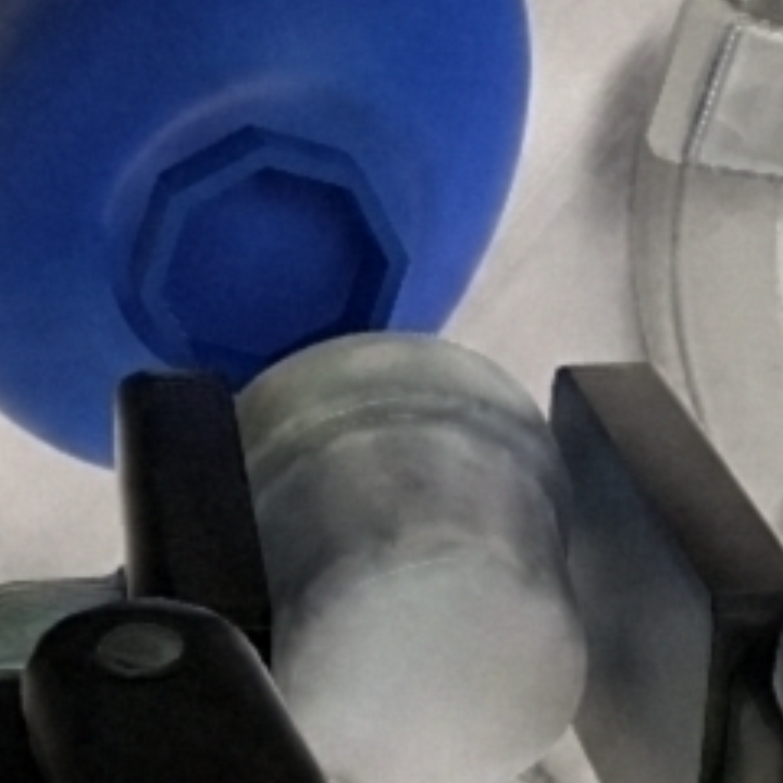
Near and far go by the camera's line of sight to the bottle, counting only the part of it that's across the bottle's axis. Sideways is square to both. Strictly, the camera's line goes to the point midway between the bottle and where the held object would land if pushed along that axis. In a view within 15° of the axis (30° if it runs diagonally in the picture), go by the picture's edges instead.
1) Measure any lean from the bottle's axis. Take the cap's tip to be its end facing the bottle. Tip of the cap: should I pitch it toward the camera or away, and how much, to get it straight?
Away, 5°

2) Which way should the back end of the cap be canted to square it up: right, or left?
It should be canted right.

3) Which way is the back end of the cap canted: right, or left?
It's canted left.

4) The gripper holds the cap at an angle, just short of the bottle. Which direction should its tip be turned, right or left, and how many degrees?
Left, 7 degrees

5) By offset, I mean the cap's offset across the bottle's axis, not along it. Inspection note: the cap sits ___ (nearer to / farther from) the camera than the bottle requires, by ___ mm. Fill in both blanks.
Farther from, 11.4 mm

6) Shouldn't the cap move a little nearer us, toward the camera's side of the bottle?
Yes

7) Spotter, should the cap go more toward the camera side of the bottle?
Yes
